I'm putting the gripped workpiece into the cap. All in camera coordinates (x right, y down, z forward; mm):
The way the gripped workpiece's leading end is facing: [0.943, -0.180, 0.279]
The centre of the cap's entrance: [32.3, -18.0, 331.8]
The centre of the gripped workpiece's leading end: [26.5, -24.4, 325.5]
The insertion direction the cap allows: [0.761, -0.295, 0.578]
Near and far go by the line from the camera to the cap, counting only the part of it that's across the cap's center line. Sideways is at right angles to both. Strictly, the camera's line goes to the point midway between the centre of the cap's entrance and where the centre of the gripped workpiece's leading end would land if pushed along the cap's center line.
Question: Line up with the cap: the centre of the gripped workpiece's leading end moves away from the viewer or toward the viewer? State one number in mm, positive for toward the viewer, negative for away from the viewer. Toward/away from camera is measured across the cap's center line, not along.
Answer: -3

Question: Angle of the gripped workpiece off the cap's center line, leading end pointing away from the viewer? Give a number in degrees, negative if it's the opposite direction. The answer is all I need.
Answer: -19

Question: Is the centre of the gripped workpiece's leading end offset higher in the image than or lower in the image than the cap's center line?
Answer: Higher

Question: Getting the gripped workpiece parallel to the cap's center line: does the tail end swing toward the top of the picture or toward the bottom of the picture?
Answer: Down
